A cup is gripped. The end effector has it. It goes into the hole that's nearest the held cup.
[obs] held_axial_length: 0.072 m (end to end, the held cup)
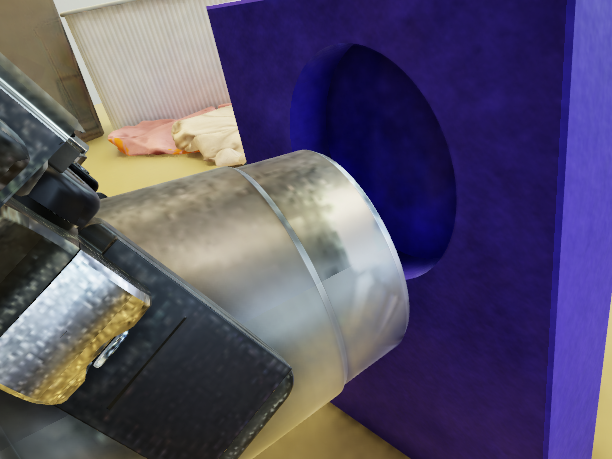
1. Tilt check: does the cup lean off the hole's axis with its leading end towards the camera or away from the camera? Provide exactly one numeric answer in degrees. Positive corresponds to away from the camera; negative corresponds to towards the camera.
-11
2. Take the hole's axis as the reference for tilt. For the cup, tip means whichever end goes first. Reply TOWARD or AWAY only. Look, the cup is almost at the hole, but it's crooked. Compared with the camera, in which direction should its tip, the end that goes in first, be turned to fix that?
AWAY
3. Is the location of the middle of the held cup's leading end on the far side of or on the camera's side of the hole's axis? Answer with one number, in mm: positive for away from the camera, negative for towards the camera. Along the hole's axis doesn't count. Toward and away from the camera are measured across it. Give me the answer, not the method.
9.0
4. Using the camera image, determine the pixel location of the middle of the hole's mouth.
(362, 172)
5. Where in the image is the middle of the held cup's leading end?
(347, 250)
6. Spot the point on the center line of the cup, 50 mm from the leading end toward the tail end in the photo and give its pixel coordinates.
(140, 358)
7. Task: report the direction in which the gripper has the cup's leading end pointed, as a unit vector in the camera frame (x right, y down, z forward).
[0.83, -0.45, 0.34]
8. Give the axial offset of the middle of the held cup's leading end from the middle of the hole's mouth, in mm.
7.1 mm
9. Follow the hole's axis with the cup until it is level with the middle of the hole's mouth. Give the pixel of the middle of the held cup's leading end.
(368, 238)
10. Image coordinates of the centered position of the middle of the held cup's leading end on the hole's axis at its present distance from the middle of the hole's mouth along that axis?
(338, 183)
